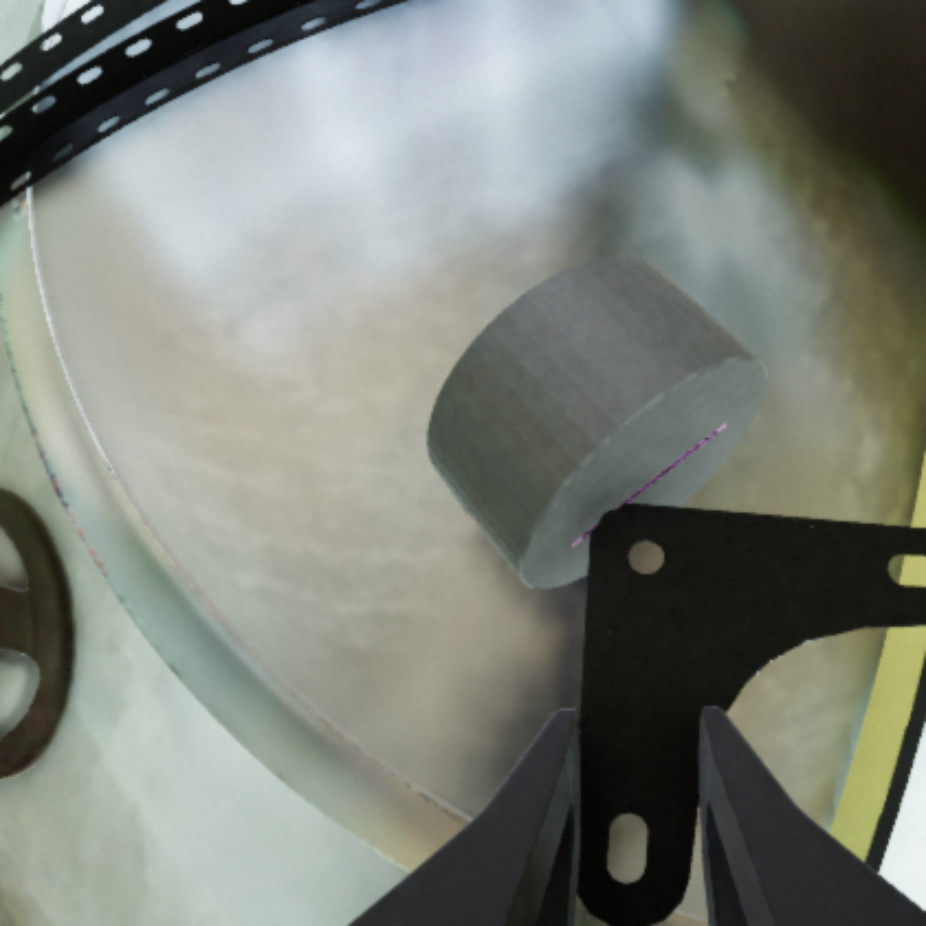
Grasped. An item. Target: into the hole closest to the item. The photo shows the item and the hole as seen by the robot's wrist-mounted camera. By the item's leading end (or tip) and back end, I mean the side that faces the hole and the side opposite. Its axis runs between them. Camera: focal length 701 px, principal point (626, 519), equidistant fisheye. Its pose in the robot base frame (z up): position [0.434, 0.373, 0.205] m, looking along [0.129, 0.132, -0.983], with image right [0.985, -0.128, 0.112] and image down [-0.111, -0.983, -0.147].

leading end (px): (604, 513)
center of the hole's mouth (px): (651, 482)
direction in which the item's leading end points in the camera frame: [-0.66, -0.69, 0.31]
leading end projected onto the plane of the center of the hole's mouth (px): (594, 501)

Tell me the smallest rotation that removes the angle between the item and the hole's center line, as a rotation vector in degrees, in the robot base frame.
[2, 1, -2]

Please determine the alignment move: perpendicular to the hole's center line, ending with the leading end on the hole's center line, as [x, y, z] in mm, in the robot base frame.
[13.2, 4.7, -12.1]

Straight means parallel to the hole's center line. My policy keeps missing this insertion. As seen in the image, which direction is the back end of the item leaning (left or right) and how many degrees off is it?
Right, 2 degrees

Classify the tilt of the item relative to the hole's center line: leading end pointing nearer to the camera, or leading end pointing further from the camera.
further

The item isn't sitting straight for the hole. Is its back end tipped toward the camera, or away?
Toward

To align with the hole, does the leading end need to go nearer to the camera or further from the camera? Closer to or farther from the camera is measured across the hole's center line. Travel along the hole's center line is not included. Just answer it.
further
